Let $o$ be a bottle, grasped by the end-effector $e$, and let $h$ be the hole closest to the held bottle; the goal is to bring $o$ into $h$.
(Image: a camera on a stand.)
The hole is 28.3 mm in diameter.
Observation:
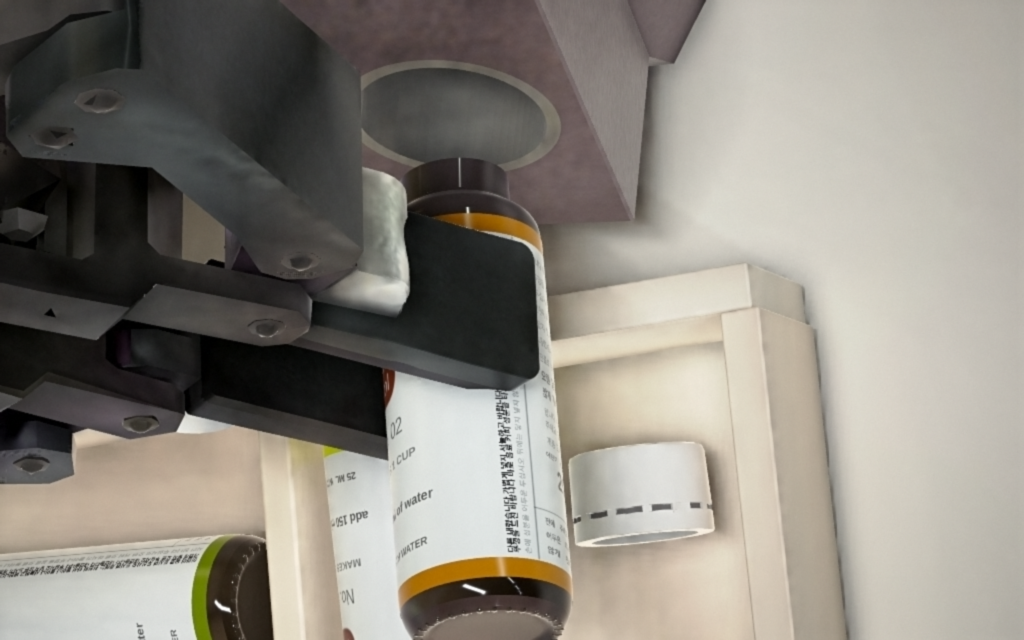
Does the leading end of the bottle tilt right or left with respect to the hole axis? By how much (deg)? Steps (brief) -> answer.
Leading end at [453, 183]
50 mm back along its center line: [478, 500]
If it were straight, that would be at [416, 494]
The difference has a component of 62.4 px right
At about 7.17 px/mm, that's 62.4 / 7.17 = 8.7 mm
Its tail end leans asin(8.7 / 50) = 10° that way, so its leading end points left
Answer: left, 10 degrees

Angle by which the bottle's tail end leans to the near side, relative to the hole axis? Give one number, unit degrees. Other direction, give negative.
-2

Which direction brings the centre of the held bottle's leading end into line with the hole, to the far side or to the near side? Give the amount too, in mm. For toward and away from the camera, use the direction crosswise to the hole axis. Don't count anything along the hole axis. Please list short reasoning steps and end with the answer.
Leading end at [453, 183], hole at [450, 118]
Gap along the axis ≈ 10.4 mm
Pushed straight in, it lands at [460, 122]
Its miss has a component of 2.2 px to the far side
Scale that way ≈ 3.44 px/mm
Offset = 2.2 / 3.44 = 0.6 mm
Answer: near side, 0.6 mm
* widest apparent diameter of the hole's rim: 193 px
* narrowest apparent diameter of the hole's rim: 98 px
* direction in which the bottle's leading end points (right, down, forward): [-0.08, -0.90, 0.42]
